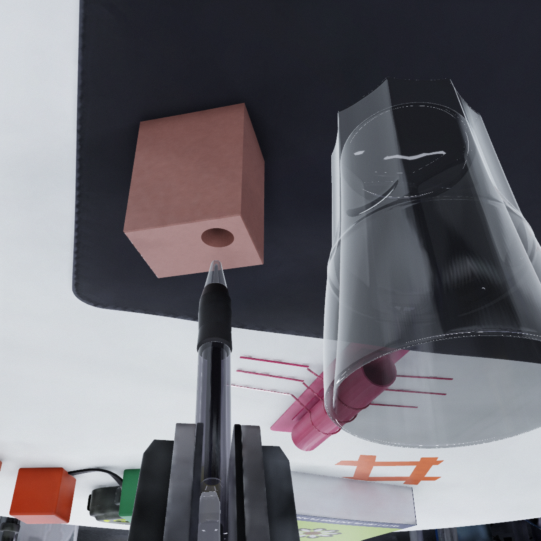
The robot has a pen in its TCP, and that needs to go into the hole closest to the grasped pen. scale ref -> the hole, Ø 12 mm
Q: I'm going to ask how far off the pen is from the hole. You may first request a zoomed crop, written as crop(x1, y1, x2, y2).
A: crop(140, 180, 340, 380)
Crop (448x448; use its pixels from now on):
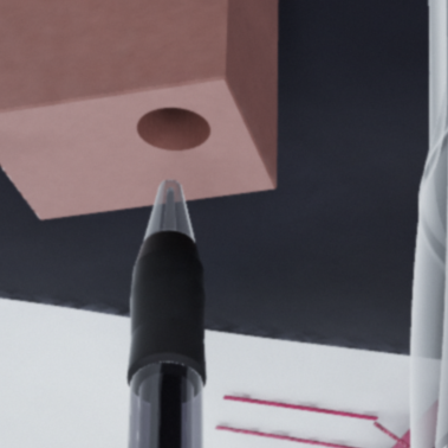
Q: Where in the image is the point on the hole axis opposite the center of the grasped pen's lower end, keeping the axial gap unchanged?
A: (169, 205)
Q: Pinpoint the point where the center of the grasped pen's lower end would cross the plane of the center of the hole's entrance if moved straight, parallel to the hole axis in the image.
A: (174, 110)
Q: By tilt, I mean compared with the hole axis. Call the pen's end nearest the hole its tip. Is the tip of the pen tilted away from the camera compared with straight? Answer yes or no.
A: yes
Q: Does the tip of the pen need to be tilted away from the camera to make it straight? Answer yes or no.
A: no
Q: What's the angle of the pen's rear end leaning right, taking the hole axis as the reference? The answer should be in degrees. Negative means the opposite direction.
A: 1
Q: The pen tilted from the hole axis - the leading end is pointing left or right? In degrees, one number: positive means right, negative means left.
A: -1
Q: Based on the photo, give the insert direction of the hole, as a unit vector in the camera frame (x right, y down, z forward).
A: [0.00, -0.84, 0.54]
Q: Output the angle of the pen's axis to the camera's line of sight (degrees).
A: 42 degrees
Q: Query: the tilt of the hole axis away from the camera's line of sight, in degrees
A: 55 degrees
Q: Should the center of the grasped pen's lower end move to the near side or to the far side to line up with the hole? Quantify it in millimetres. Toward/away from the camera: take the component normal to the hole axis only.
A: Far side, 5.3 mm
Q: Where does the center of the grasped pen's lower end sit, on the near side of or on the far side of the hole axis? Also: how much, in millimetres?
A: Near side, 5.3 mm
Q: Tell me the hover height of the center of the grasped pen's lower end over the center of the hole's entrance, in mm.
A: 14.6 mm
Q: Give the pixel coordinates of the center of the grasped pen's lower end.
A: (170, 186)
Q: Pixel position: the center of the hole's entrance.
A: (173, 129)
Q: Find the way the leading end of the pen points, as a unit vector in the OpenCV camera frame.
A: [-0.05, -0.68, 0.73]
